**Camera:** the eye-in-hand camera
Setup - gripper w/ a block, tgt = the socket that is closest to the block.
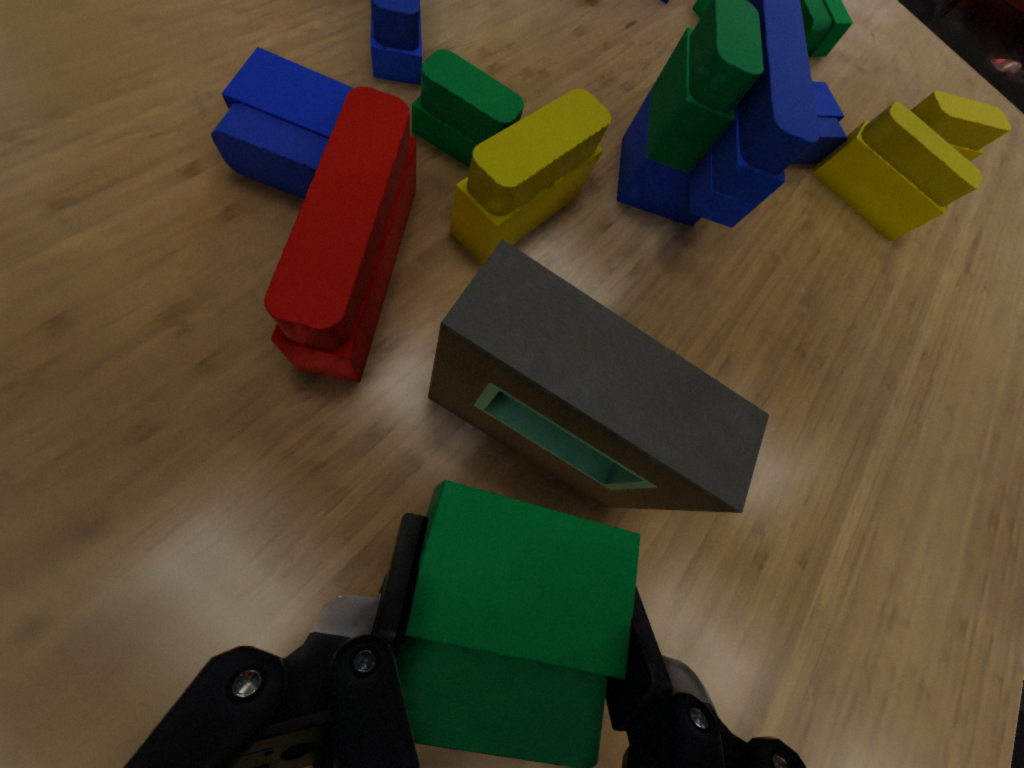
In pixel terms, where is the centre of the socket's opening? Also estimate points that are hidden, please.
(557, 442)
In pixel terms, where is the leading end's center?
(531, 509)
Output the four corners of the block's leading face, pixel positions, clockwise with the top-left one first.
(434, 487), (444, 479), (642, 534), (594, 531)
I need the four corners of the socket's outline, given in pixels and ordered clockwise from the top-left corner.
(499, 390), (643, 481), (603, 484), (483, 409)
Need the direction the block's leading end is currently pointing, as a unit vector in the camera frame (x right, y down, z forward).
[0.23, -0.90, 0.38]
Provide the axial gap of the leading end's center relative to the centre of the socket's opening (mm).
31.0 mm
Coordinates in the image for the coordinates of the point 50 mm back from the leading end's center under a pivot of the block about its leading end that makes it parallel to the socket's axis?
(450, 671)
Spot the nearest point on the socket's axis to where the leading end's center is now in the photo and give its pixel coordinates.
(522, 512)
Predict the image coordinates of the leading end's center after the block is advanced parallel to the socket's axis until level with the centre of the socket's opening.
(570, 430)
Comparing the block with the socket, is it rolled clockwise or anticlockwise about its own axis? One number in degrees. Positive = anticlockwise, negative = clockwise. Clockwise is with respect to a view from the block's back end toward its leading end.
-0.6
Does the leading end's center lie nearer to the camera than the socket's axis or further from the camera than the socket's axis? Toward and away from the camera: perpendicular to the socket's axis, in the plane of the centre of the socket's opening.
Nearer
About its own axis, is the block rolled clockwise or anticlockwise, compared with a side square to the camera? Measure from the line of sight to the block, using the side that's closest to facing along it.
Clockwise
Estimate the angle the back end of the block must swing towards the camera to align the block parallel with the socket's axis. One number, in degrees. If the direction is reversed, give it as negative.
1.3
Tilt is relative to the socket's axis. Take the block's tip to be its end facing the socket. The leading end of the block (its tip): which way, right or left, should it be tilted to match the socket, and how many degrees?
Right, 15.2°
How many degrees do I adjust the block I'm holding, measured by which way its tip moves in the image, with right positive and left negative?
15.2°
